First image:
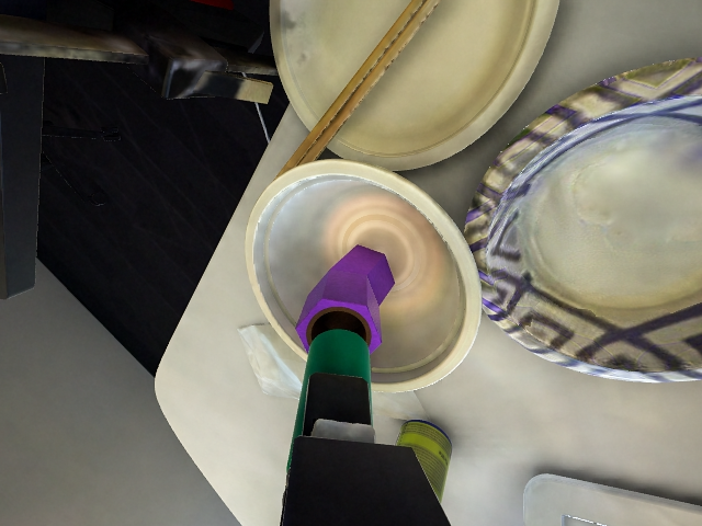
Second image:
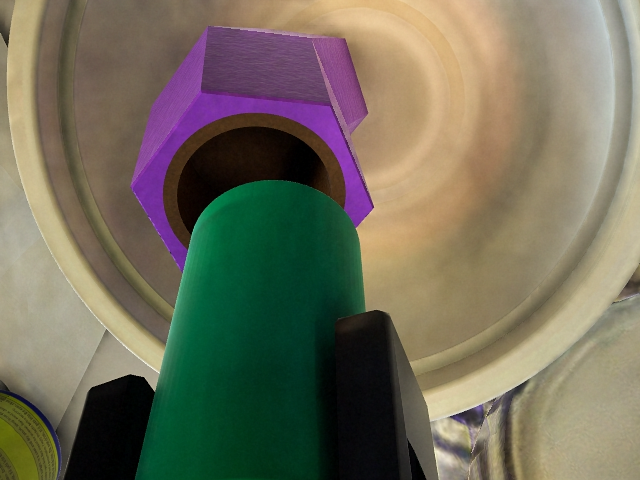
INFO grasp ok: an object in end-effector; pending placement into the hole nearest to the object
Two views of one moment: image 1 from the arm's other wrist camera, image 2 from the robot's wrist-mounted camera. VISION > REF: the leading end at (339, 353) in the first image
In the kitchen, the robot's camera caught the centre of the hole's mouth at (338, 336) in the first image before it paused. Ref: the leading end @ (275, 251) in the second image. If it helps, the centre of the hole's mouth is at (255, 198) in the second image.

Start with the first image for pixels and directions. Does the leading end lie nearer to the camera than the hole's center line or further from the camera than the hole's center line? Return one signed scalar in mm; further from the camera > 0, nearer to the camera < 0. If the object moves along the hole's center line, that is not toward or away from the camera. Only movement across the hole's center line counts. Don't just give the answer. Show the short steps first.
The first image: leading end at (339, 353), hole at (338, 336)
The second image: leading end at (275, 251), hole at (255, 198)
Let g be the gap along the axis, d the offset away from the first image's camera, and s the offset to the right in the first image
s ≈ 1.4 mm
In the first image it looks 8.1 mm out along the axis: 0.52 g + 0.85 d - 0.01 s = 8.1
In the second image it looks 3.1 mm across the axis (right is positive): -0.92 d + 0.4 s = 3.1
Solving: g = 20.1 mm, d = -2.8 mm
Final answer: -2.8

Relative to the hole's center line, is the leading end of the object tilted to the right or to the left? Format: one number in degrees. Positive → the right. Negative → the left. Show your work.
Leading end at (339, 353)
10 mm back along its center line: (338, 367)
If it were straight, that would be at (337, 365)
The difference has a component of 0.9 px to the right
At about 2.18 px/mm, that's 0.9 / 2.18 = 0.4 mm
Its tail end leans asin(0.4 / 10) = 2° that way, so its leading end points to the left
Final answer: -2

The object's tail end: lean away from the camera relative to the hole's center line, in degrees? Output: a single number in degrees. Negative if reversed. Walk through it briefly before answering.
If it were straight, the object would be seen about 34° from end-on
It's seen about 41° from end-on
Its tail end leans 41 - 34 = 7° further from the camera, so its leading end points nearer to the camera
Final answer: 7
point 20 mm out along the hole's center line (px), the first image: (335, 357)
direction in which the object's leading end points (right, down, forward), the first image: [0.01, -0.43, 0.90]
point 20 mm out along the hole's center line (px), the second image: (258, 251)
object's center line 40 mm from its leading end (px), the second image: (263, 431)
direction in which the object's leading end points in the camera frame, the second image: [-0.01, -0.57, 0.82]
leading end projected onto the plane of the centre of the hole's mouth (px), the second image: (271, 199)
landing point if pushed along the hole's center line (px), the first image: (341, 332)
